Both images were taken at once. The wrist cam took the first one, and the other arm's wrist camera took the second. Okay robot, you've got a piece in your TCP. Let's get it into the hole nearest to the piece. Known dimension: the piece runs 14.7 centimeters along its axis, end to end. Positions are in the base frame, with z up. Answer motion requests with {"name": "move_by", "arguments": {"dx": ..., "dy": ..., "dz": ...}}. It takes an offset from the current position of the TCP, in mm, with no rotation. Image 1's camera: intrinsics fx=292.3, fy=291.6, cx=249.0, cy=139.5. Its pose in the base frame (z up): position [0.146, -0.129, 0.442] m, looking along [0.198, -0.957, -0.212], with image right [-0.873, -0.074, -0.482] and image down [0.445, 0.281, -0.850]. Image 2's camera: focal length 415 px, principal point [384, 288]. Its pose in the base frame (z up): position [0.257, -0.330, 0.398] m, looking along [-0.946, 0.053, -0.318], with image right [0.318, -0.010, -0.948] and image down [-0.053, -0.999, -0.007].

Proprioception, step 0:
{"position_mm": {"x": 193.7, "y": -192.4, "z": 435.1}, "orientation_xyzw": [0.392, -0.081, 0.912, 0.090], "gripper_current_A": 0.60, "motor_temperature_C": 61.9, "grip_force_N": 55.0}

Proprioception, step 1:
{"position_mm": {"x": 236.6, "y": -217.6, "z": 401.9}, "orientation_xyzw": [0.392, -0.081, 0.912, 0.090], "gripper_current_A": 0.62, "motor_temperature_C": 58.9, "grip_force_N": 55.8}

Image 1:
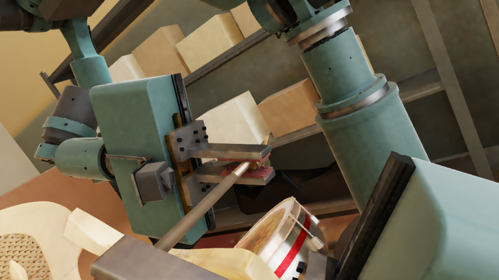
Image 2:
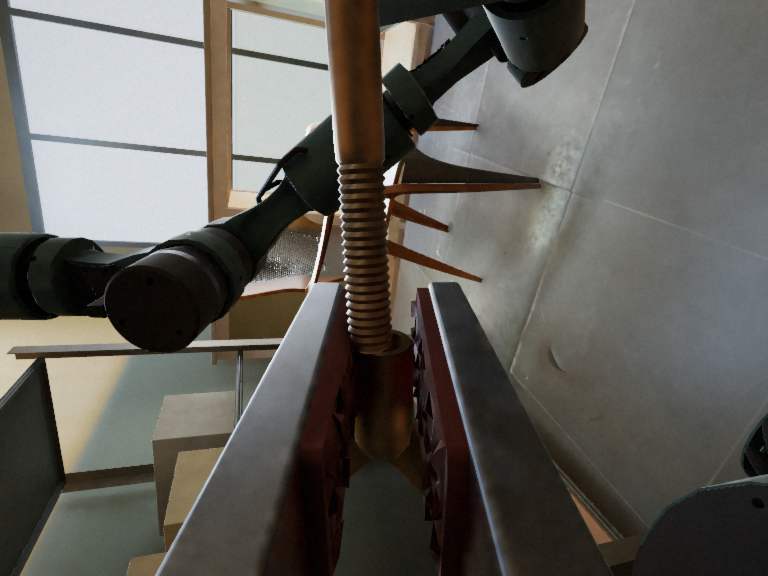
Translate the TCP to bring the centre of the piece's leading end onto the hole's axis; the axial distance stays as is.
{"name": "move_by", "arguments": {"dx": -3.3, "dy": 1.8, "dz": -2.8}}
